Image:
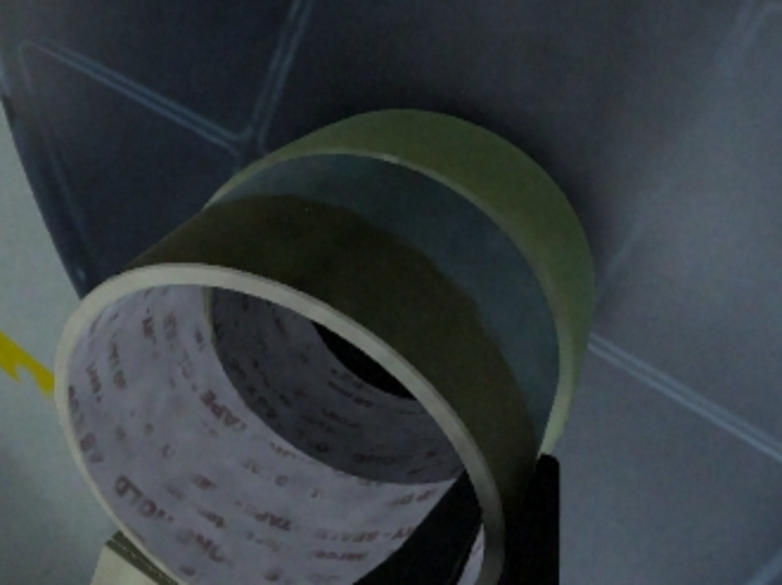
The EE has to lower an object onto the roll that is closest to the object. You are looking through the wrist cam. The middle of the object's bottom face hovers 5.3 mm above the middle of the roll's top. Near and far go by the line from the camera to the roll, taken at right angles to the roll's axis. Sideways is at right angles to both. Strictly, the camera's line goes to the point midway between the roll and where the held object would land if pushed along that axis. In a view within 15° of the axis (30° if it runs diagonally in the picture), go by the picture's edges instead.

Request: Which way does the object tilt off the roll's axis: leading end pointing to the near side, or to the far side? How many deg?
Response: Near side, 5 deg
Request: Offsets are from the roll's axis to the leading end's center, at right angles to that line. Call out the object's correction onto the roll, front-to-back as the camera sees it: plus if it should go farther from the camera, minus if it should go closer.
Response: +8.0 mm
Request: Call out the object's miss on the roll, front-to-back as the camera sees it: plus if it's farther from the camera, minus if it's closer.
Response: -8.0 mm
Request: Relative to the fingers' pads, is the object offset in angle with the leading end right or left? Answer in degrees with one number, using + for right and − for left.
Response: -1
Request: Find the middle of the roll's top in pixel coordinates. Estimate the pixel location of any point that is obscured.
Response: [355, 360]
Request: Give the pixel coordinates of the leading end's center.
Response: [360, 344]
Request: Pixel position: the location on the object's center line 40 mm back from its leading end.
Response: [276, 462]
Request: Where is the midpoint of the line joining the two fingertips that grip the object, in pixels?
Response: [519, 464]
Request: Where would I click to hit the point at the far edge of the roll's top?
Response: [261, 476]
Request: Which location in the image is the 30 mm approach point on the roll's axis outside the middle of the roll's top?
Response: [299, 430]
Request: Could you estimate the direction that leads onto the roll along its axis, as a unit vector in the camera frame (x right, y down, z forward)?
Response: [0.37, -0.37, 0.85]
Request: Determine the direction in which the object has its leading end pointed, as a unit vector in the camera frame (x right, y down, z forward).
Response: [0.38, -0.45, 0.81]
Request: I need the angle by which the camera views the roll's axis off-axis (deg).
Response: 36 deg
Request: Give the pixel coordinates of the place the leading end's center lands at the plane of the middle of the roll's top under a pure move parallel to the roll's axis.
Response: [369, 333]
